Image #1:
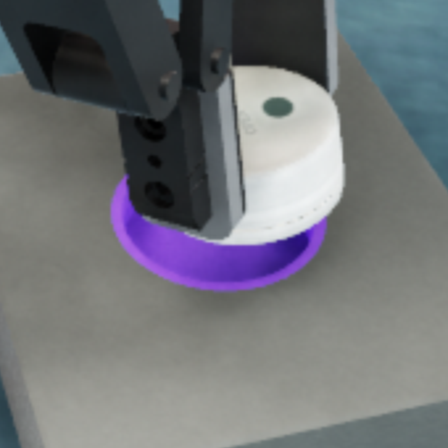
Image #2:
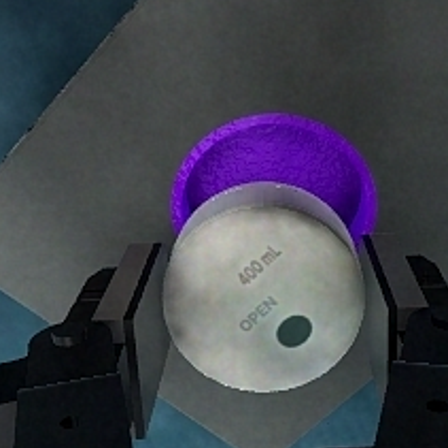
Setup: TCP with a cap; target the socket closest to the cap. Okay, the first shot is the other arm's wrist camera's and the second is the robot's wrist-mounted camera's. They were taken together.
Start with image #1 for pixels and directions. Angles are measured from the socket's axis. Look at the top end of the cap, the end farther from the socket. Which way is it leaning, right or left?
Left
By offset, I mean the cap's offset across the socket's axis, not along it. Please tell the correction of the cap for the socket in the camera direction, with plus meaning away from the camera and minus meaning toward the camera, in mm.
+5.1 mm
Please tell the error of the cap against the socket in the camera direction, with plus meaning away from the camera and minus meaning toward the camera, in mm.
-5.1 mm
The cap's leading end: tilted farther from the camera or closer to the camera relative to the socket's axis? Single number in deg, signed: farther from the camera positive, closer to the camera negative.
-4.3
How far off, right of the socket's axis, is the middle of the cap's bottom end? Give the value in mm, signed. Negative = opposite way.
+5.9
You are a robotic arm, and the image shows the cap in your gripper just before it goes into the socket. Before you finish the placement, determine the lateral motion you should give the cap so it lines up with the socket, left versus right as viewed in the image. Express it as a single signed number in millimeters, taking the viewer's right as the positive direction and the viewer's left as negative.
-5.9 mm
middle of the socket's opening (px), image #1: (217, 212)
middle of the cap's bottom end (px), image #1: (247, 184)
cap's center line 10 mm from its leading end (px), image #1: (242, 146)
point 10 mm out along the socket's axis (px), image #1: (219, 179)
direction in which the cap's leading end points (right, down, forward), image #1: [0.16, 0.84, 0.52]
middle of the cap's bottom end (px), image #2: (264, 270)
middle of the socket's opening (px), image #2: (274, 210)
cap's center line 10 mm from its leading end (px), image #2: (264, 288)
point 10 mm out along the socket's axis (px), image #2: (274, 231)
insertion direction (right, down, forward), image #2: [-0.02, -0.44, 0.90]
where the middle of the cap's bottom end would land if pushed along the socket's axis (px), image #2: (265, 239)
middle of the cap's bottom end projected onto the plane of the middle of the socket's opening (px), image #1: (243, 231)
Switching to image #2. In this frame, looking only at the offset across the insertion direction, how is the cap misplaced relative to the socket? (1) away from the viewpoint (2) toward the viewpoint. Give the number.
1
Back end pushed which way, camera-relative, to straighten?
Away from the camera.
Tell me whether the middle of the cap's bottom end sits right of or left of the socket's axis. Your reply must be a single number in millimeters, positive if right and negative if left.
-2.1
